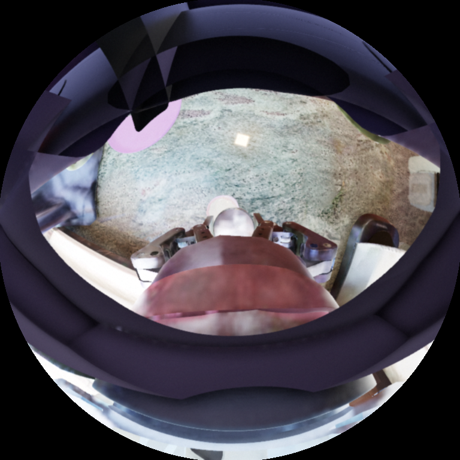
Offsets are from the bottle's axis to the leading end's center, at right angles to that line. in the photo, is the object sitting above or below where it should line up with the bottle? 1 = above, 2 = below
2
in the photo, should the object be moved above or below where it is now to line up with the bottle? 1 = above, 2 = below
1
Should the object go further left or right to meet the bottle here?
left
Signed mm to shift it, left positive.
14.6 mm
